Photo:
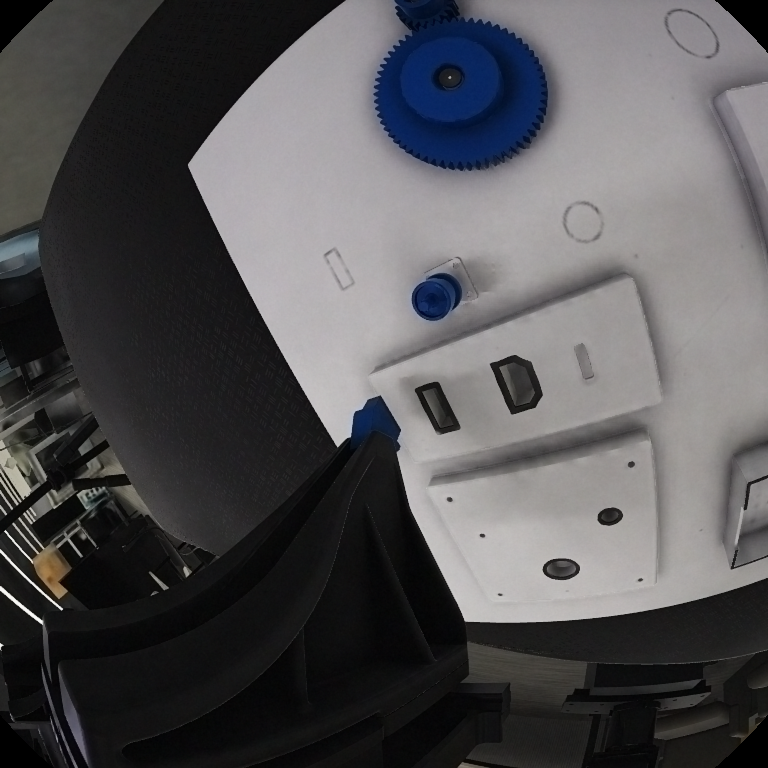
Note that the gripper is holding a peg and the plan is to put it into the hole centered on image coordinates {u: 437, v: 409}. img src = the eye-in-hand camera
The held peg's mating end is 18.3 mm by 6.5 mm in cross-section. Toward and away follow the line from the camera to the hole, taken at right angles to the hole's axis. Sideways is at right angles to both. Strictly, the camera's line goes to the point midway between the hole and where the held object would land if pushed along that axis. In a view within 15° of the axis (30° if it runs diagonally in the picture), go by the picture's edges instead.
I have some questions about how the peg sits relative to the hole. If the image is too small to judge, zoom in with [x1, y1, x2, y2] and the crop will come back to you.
[330, 310, 490, 470]
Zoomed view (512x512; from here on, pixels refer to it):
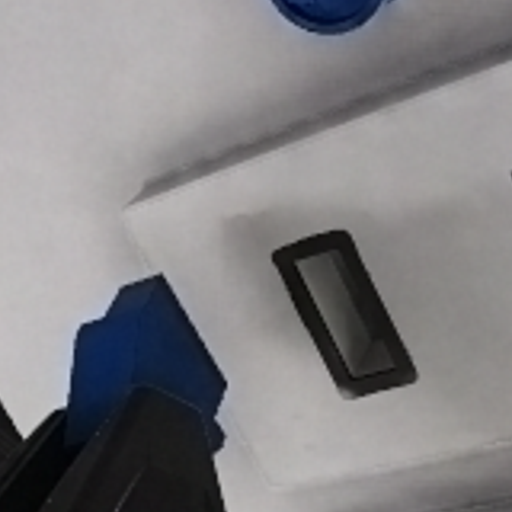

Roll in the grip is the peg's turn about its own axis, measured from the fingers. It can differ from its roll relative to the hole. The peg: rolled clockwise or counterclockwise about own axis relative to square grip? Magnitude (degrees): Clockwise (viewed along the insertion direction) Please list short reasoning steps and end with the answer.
Across its leading end, its midline runs from (140, 279) to (207, 389)
Square in the fingers, that would run from (139, 280) to (208, 389)
So it's rolled about 2° clockwise
Answer: Clockwise, 2 degrees

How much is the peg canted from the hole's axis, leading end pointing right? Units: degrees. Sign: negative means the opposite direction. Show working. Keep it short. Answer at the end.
Leading end at (174, 336)
10 mm back along its center line: (153, 384)
If it were straight, that would be at (140, 377)
The difference has a component of 15.0 px right
At about 8.19 px/mm, that's 15.0 / 8.19 = 1.8 mm
Its rear end leans asin(1.8 / 10) = 10° that way, so its leading end points left
Answer: -10

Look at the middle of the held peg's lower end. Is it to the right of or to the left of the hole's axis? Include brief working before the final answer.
Leading end at (174, 336), hole at (344, 317)
Gap along the axis ≈ 14.6 mm
Pushed straight in, it lands at (218, 283)
Its miss has a component of 121.8 px left
Scale that way ≈ 7.31 px/mm
Offset = 121.8 / 7.31 = 16.7 mm
Answer: Left

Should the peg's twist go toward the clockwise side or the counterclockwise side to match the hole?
counterclockwise
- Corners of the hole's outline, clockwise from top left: (290, 262), (338, 247), (397, 370), (350, 382)
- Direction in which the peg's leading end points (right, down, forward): [0.26, -0.51, 0.82]
